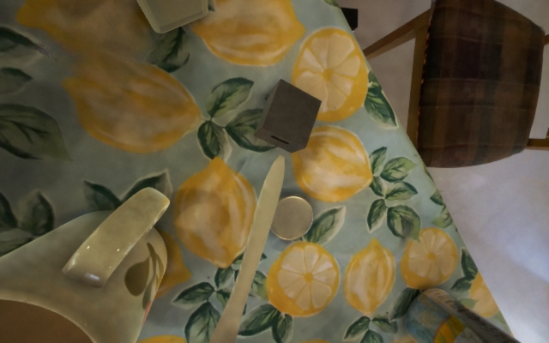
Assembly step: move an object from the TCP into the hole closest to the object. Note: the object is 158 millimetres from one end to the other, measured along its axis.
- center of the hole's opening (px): (279, 140)
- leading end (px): (282, 154)
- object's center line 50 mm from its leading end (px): (259, 229)
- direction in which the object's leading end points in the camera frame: [0.28, -0.91, 0.31]
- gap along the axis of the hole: 7.7 mm
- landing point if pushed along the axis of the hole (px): (285, 143)

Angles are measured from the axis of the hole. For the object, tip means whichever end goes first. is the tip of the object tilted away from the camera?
yes

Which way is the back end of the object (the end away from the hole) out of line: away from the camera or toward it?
Toward it

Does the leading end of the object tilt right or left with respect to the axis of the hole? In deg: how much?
left, 3 degrees

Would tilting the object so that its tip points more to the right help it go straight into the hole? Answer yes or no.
yes

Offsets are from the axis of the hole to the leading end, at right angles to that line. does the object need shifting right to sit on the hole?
no

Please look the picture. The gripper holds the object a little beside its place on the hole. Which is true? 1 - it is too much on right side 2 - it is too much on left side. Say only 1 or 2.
1

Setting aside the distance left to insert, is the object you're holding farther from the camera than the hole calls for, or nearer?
Farther
